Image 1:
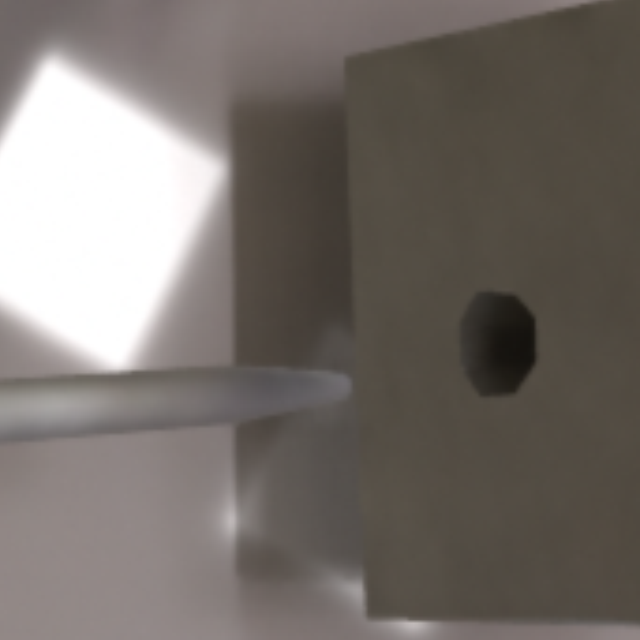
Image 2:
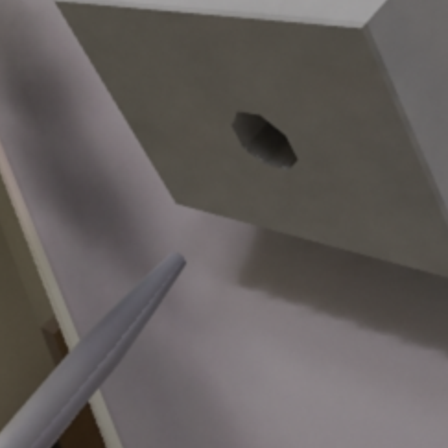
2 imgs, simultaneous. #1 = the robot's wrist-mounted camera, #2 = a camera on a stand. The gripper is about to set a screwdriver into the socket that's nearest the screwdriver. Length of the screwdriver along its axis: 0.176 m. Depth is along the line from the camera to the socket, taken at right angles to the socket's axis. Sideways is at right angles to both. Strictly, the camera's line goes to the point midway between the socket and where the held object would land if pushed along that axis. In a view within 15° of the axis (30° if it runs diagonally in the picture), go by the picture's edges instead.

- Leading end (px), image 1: [344, 385]
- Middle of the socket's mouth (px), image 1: [495, 343]
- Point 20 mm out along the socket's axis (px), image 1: [366, 341]
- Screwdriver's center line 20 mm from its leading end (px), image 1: [202, 396]
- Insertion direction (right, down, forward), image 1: [0.79, 0.00, 0.62]
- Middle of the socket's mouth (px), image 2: [264, 142]
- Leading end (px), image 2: [180, 257]
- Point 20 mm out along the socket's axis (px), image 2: [184, 233]
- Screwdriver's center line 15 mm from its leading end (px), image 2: [114, 337]
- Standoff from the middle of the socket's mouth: 25.0 mm
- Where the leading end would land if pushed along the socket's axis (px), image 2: [283, 139]
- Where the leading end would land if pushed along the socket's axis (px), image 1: [507, 385]
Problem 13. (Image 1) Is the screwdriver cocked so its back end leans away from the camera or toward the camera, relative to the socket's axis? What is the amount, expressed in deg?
1° toward
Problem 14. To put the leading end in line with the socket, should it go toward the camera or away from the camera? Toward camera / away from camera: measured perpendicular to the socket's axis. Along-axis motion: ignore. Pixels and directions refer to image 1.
Away
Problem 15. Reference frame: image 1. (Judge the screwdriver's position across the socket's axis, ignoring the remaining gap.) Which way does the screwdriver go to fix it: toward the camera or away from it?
Away from the camera, 1.9 mm.
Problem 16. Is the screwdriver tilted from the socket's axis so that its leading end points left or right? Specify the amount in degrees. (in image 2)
1° left
